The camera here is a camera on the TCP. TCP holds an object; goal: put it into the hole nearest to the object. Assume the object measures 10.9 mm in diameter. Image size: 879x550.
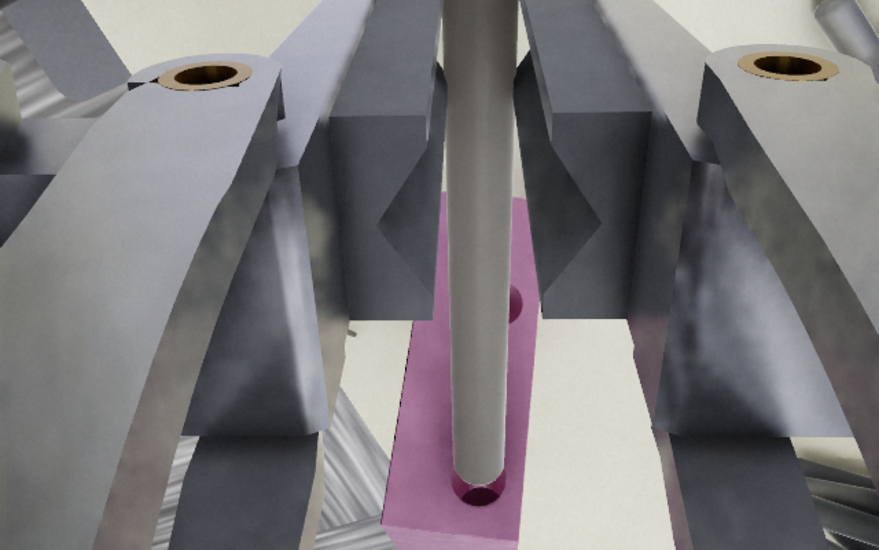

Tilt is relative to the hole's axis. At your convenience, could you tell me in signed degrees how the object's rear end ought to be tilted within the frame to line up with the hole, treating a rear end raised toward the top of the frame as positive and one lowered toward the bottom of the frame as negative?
-26°

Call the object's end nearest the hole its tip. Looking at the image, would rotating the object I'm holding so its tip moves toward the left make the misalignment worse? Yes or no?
Yes

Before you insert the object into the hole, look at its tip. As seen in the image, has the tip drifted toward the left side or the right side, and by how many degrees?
The left side, 2 degrees

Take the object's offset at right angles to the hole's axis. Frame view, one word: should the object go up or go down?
down

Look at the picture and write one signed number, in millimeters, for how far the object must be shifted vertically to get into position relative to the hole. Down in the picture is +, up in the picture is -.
+0.6 mm

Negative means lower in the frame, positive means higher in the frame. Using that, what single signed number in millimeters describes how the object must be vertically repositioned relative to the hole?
-0.6 mm
